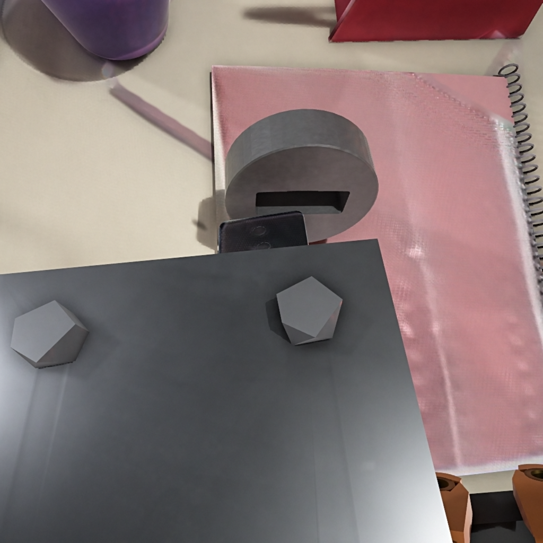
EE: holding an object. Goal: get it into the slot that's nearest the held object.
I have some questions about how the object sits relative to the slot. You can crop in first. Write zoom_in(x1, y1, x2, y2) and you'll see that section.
zoom_in(130, 60, 400, 330)
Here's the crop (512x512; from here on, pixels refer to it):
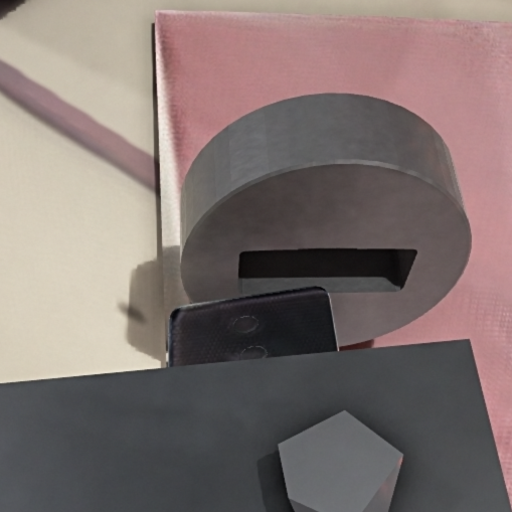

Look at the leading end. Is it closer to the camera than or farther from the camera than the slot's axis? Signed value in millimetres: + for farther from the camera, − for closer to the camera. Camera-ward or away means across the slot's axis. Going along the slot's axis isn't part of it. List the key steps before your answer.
Leading end at (250, 311), slot at (325, 271)
Gap along the axis ≈ 8.3 mm
Pushed straight in, it lands at (249, 287)
Its miss has a component of 7.9 px farther from the camera
Scale that way ≈ 2.24 px/mm
Offset = 7.9 / 2.24 = 3.5 mm
So: +3.5

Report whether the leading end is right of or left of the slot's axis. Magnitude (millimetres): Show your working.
Leading end at (250, 311), slot at (325, 271)
Gap along the axis ≈ 8.3 mm
Pushed straight in, it lands at (249, 287)
Its miss has a component of 77.4 px left
Scale that way ≈ 3.59 px/mm
Offset = 77.4 / 3.59 = 21.6 mm
So: 21.6 mm left

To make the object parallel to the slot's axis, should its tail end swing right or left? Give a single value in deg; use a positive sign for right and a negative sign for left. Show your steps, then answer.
Leading end at (250, 311)
10 mm back along its center line: (252, 339)
If it were straight, that would be at (252, 341)
The difference has a component of 0.5 px right
At about 3.71 px/mm, that's 0.5 / 3.71 = 0.1 mm
Its tail end leans asin(0.1 / 10) = 1° that way, so its leading end points left
So: -1

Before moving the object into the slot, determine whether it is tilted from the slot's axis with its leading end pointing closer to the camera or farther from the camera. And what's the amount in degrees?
6 deg farther

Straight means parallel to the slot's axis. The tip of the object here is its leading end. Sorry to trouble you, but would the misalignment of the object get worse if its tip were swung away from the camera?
Yes

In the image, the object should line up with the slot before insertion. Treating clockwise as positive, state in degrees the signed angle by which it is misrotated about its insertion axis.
-11°

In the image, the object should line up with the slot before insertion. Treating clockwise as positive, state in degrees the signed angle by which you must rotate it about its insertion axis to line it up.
+11°

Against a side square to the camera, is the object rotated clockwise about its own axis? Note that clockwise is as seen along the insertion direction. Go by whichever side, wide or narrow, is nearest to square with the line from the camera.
no
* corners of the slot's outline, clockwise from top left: (239, 249), (419, 247), (404, 291), (237, 294)
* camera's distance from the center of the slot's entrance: 21.2 cm
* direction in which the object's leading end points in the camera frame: [-0.07, -0.81, 0.58]
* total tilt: 6 deg
